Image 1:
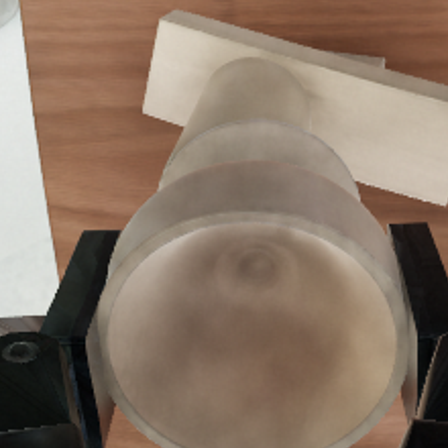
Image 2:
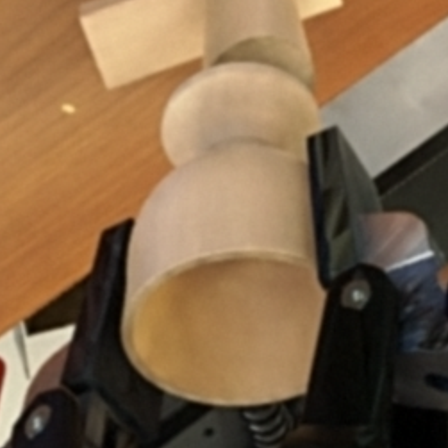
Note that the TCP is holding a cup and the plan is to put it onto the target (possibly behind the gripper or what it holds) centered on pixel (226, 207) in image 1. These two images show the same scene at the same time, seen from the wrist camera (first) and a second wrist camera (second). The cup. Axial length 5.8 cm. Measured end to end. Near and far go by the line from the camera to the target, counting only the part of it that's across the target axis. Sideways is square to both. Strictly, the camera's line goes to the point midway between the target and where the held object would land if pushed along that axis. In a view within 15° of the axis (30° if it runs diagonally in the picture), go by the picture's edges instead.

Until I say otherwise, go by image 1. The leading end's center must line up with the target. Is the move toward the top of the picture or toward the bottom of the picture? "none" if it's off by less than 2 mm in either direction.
down

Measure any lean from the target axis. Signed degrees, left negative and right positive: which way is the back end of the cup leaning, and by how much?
+14.7°

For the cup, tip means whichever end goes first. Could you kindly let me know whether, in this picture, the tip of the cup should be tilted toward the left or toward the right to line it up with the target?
The tip should be tilted toward the right.

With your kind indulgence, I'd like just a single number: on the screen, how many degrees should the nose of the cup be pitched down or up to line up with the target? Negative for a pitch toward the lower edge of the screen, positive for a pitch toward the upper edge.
+4.2°

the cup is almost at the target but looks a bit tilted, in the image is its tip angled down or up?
its tip is angled down.
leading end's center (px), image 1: (258, 212)
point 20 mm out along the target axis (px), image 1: (194, 248)
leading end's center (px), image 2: (241, 122)
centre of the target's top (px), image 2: (260, 88)
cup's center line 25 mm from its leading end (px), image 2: (243, 198)
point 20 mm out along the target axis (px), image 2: (279, 128)
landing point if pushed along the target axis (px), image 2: (237, 112)
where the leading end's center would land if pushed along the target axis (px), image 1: (265, 201)

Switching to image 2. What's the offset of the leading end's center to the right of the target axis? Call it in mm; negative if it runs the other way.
-8.2

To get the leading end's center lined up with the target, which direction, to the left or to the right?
right

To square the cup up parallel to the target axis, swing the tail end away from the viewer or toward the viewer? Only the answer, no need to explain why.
toward
